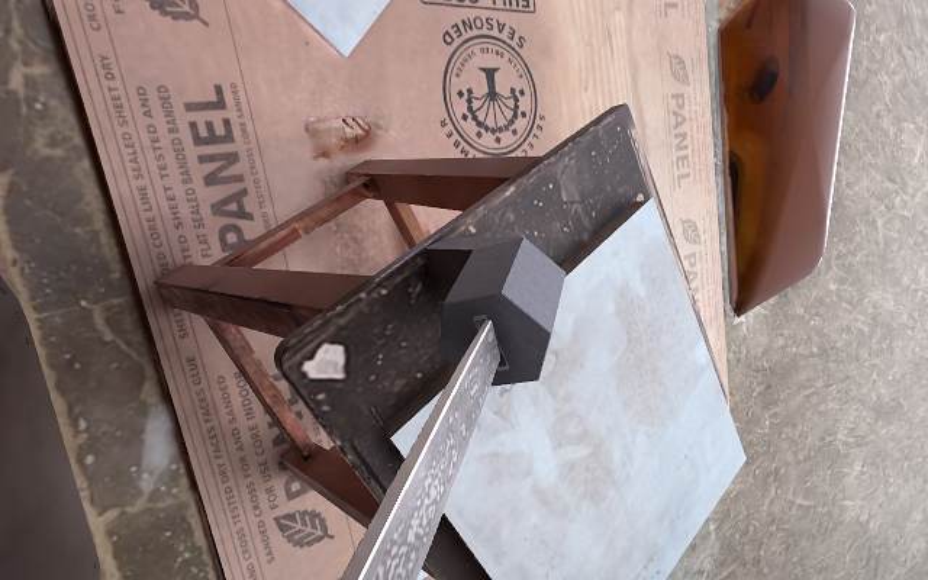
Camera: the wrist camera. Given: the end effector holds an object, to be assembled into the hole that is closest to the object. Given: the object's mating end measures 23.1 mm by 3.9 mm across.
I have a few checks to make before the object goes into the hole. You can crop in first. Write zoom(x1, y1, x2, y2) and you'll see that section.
zoom(370, 270, 620, 520)
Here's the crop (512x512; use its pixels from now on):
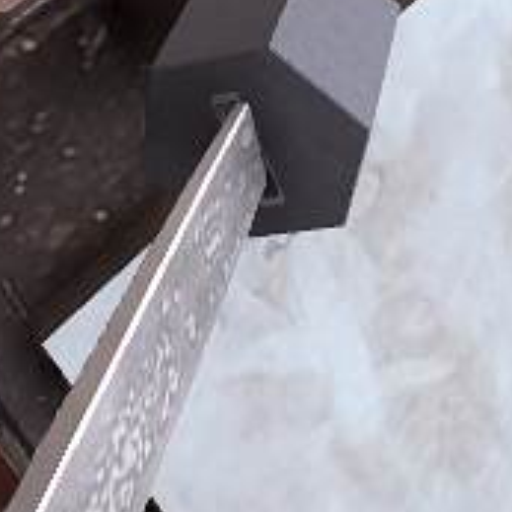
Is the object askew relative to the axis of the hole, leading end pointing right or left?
Right
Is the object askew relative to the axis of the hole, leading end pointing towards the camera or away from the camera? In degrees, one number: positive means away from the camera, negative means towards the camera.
-4
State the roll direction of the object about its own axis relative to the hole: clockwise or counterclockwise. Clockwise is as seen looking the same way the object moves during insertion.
Clockwise
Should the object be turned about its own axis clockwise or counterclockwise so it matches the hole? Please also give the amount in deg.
11° counterclockwise
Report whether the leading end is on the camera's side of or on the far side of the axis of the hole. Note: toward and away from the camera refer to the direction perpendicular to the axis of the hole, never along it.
Camera's side
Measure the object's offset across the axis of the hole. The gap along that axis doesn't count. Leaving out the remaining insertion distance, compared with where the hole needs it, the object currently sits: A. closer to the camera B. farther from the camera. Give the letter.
A
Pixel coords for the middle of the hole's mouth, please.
(248, 150)
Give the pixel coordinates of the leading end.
(250, 143)
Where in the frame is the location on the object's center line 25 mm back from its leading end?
(209, 233)
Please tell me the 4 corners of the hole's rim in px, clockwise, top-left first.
(214, 103), (238, 99), (281, 196), (258, 199)
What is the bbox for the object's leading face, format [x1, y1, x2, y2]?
[233, 102, 267, 182]
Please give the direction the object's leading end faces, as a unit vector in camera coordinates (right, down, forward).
[0.33, -0.56, 0.76]
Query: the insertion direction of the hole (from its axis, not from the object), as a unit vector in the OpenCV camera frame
[0.27, -0.52, 0.81]
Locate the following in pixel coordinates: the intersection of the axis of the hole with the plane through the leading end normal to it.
(242, 166)
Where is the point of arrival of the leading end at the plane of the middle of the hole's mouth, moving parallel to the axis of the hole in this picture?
(256, 127)
